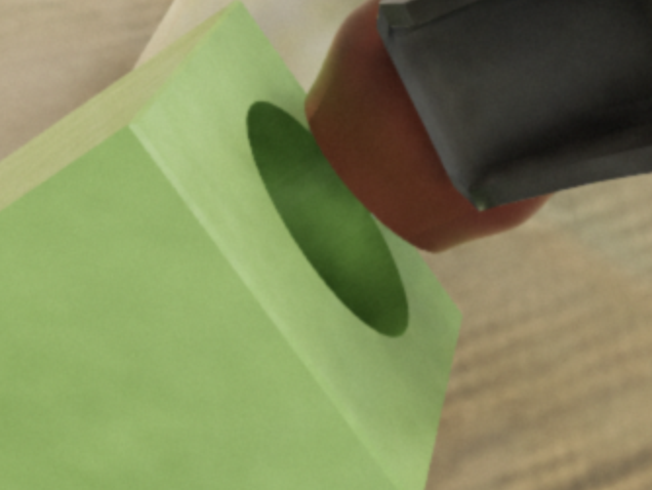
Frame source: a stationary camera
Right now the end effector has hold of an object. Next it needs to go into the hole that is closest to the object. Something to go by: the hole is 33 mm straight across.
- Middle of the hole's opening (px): x=330, y=218
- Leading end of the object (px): x=378, y=170
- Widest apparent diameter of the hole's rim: 275 px
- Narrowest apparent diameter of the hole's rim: 79 px
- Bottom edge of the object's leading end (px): x=448, y=253
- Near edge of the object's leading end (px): x=348, y=190
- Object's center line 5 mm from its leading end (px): x=408, y=144
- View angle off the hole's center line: 73°
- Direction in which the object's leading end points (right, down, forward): [-0.72, 0.59, 0.37]
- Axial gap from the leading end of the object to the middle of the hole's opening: 7 mm
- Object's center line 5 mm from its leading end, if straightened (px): x=412, y=148
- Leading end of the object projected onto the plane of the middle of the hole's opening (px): x=329, y=202
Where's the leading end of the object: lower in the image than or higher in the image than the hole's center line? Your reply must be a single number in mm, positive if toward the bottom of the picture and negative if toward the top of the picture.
-2
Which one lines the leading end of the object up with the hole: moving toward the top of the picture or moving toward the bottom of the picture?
Down
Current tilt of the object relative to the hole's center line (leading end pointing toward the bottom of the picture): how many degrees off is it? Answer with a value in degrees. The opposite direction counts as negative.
8
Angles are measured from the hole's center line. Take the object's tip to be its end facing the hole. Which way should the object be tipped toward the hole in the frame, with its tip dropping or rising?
rising
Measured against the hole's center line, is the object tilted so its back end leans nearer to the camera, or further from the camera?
Nearer
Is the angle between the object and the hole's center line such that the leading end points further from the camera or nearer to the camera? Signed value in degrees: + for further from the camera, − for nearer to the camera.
4
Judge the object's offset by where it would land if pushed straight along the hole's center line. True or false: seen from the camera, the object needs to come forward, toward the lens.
True
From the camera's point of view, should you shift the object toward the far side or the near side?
The near side
